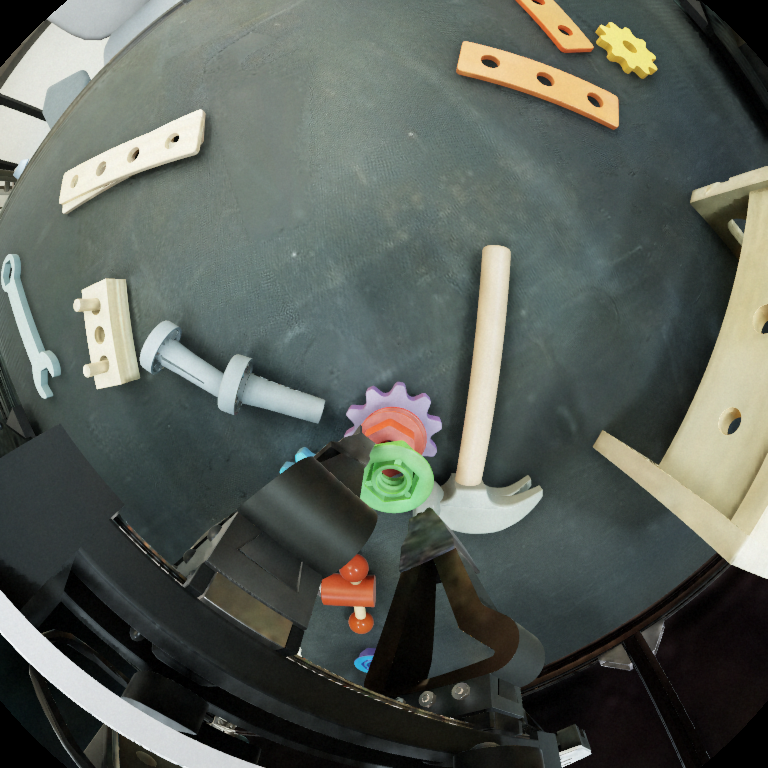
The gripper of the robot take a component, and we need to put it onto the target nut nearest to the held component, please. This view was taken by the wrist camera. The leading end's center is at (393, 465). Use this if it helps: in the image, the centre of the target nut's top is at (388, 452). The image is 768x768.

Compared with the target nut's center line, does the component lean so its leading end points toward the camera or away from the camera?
Toward
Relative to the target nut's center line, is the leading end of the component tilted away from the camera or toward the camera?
Toward
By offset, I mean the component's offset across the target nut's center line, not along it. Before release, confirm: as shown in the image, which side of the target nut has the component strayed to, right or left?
Right
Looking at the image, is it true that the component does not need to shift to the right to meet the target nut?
Yes
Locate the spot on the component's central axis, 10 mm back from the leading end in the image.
(391, 478)
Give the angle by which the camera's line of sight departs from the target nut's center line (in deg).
24°
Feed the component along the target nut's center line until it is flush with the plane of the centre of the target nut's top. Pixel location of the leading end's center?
(394, 454)
